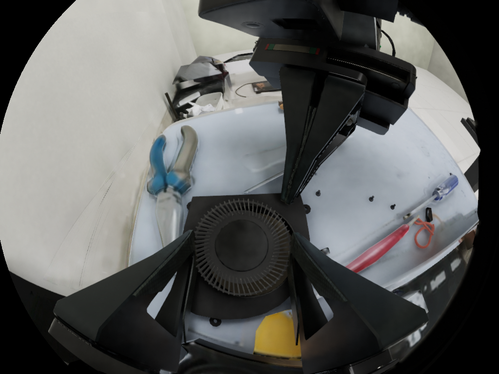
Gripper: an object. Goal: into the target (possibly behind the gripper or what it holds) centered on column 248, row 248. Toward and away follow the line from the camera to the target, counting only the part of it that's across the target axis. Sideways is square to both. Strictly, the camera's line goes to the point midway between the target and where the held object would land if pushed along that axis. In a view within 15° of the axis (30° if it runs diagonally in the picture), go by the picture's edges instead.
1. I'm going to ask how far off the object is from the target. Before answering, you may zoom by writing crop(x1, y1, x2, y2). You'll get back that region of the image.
crop(150, 180, 340, 370)
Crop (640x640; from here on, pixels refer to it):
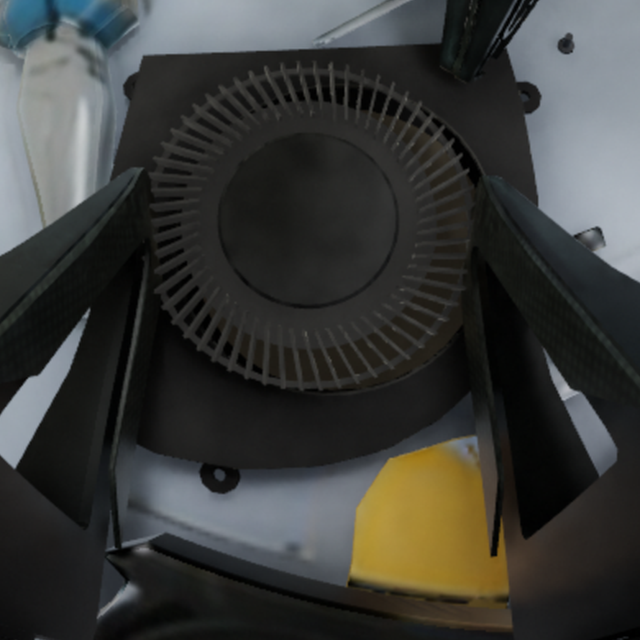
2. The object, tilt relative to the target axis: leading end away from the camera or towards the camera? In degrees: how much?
10 deg away
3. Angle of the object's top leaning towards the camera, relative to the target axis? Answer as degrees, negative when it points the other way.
10
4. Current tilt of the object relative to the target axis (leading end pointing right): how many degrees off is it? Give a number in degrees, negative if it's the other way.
-4
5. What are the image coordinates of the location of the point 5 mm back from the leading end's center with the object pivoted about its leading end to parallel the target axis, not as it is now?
(303, 215)
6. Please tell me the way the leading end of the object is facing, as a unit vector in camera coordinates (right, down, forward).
[-0.02, 0.47, 0.88]
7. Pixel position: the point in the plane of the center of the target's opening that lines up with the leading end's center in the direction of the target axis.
(314, 230)
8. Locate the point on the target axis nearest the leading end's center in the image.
(325, 221)
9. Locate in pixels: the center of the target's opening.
(330, 229)
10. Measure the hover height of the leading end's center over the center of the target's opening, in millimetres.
5.9
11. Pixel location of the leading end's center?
(308, 222)
